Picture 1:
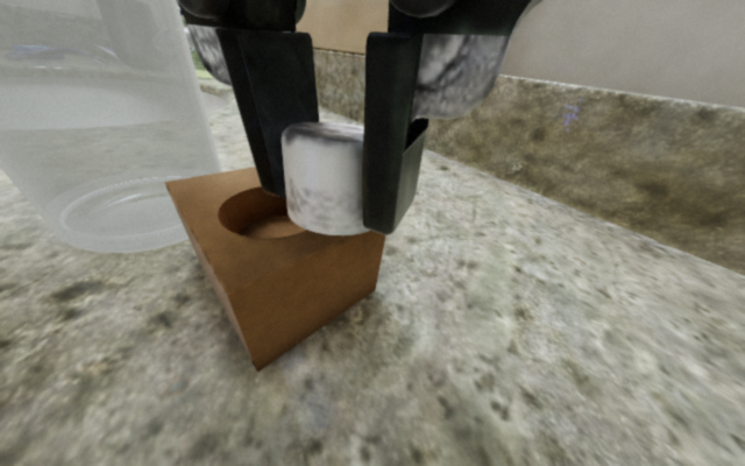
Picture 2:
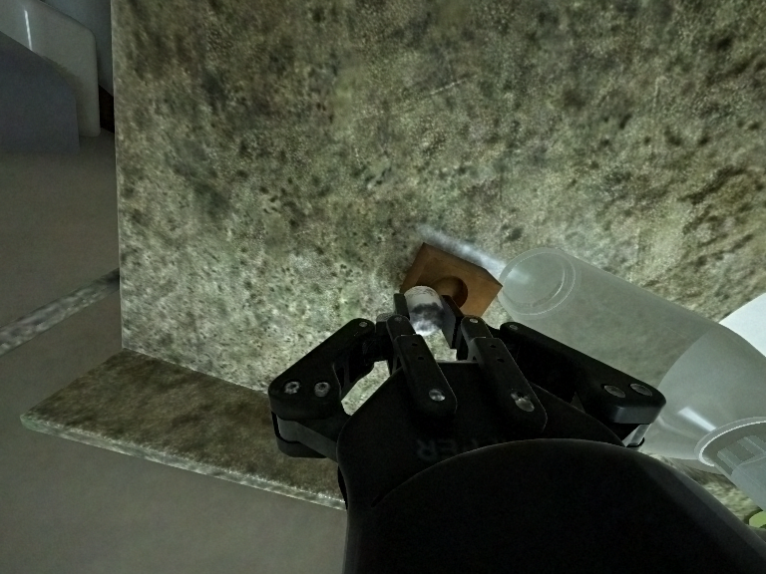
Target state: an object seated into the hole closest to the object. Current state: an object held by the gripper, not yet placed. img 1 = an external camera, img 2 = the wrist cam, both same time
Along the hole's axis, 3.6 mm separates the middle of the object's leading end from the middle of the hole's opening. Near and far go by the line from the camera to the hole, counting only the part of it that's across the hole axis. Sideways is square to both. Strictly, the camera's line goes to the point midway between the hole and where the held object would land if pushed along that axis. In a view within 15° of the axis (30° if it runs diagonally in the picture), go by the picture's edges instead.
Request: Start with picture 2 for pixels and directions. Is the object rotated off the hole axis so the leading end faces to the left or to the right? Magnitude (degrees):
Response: 0°

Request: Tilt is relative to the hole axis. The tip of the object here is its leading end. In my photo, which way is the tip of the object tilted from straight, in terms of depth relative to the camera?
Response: Toward the camera

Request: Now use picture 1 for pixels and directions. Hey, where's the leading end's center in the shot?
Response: (337, 209)

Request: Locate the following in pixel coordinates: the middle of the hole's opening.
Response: (275, 207)

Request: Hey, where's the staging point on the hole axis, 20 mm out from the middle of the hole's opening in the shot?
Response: (266, 142)

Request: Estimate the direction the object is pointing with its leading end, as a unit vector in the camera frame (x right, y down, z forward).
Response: [-0.11, 0.84, 0.52]

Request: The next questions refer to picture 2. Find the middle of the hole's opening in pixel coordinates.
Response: (446, 295)

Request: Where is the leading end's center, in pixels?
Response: (419, 302)

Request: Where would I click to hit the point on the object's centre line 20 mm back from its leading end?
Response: (424, 319)

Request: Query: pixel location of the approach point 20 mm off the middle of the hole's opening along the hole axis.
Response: (452, 308)

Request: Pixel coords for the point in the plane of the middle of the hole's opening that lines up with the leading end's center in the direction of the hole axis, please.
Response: (419, 300)

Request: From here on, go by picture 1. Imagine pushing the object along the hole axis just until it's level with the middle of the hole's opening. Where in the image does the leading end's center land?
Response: (337, 219)

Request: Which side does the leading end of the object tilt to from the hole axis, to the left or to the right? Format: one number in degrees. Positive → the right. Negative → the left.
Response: -1
